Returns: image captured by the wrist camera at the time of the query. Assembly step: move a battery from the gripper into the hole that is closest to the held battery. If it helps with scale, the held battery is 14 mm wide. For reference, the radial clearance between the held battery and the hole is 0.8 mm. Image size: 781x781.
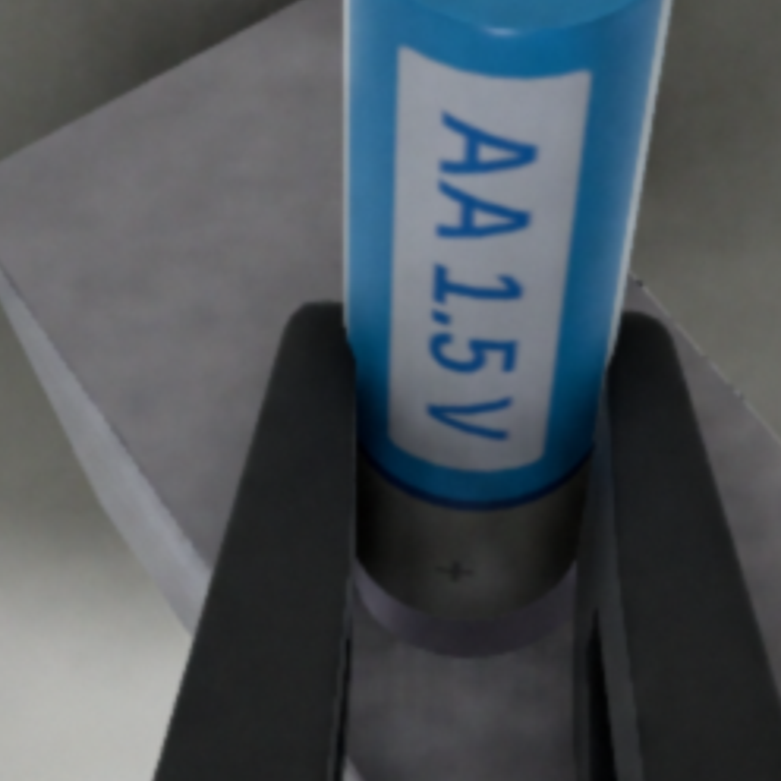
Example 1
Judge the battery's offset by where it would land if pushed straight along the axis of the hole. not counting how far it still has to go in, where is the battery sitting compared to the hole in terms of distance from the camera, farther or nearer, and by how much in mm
nearer, 1.9 mm

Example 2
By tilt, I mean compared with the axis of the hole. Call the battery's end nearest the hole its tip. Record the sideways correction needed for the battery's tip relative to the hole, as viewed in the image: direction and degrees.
Right, 10°

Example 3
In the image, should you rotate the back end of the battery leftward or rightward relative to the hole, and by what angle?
Leftward, 10°

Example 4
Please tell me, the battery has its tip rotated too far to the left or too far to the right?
Too far to the left.

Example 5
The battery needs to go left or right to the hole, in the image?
Right
